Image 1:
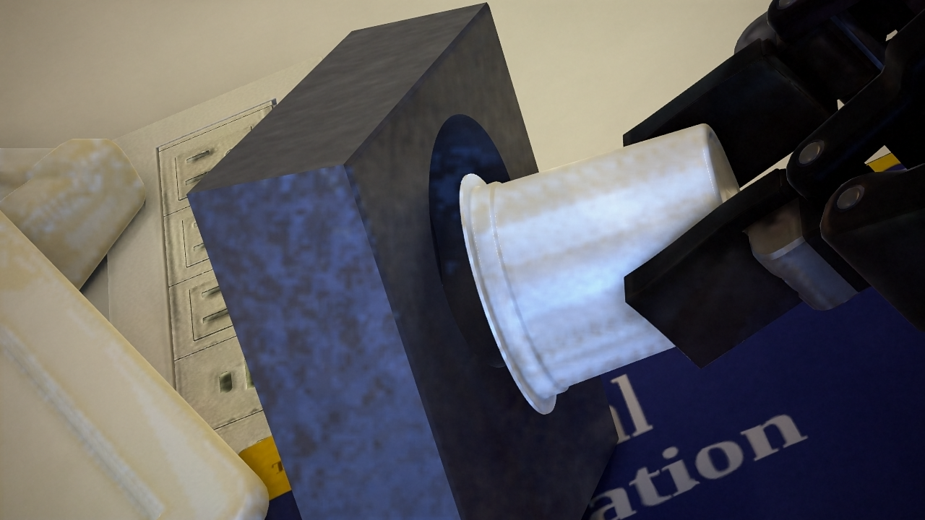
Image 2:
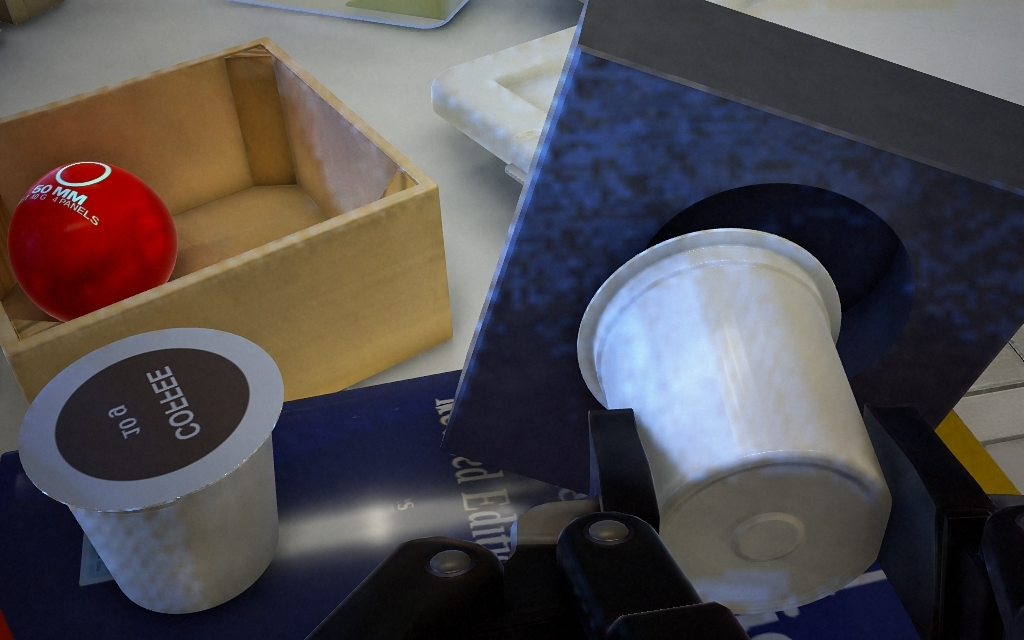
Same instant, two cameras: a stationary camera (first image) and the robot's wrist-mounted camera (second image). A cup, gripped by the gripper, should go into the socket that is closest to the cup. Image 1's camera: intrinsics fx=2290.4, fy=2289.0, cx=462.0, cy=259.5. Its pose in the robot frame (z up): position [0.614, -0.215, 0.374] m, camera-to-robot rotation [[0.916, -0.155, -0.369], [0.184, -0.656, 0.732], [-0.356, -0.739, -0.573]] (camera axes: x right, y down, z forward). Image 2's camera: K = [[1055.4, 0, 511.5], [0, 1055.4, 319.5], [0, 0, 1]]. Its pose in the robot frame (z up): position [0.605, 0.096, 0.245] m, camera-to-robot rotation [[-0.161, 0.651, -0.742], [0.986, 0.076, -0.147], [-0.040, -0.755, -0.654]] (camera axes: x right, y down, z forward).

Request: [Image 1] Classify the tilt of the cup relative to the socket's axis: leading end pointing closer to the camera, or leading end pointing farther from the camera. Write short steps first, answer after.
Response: If it were straight, the cup would be seen about 69° from end-on
It's seen about 78° from end-on
Its rear end leans 78 - 69 = 9° farther from the camera, so its leading end points closer to the camera
=> Closer

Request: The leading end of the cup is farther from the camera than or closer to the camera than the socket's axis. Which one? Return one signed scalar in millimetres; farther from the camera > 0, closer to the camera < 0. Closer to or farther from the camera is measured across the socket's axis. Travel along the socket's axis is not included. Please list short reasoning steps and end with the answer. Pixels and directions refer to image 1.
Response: Image 1: leading end at [507, 294], socket at [481, 240]
Image 2: leading end at [707, 338], socket at [769, 299]
Let g be the gap along the axis, d the offset away from image 1's camera, and s the offset downward in image 1
s ≈ 11.0 mm
In image 1 it looks 3.1 mm out along the axis: 0.93 g + 0.36 d = 3.1
In image 2 it looks -11.0 mm across the axis (right is positive): 0.69 d - 0.72 s = -11.0
Solving: g = 5.1 mm, d = -4.5 mm
=> -4.5

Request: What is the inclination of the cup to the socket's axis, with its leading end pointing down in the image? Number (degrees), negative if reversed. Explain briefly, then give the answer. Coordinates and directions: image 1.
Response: Leading end at [507, 294]
30 mm back along its center line: [654, 246]
If it were straight, that would be at [655, 270]
The difference has a component of 23.7 px up in the image
At about 5.33 px/mm, that's 23.7 / 5.33 = 4.4 mm
Its rear end leans asin(4.4 / 30) = 8° that way, so its leading end points down in the image
=> 8

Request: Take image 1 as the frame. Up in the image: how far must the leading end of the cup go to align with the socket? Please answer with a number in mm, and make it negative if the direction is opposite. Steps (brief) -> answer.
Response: Leading end at [507, 294], socket at [481, 240]
Gap along the axis ≈ 5.1 mm
Pushed straight in, it lands at [482, 298]
Its miss has a component of 57.1 px down in the image
Scale that way ≈ 5.17 px/mm
Offset = 57.1 / 5.17 = 11.0 mm
=> 11.0
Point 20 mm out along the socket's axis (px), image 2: [771, 375]
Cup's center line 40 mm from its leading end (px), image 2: [757, 507]
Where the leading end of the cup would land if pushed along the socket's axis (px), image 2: [708, 319]
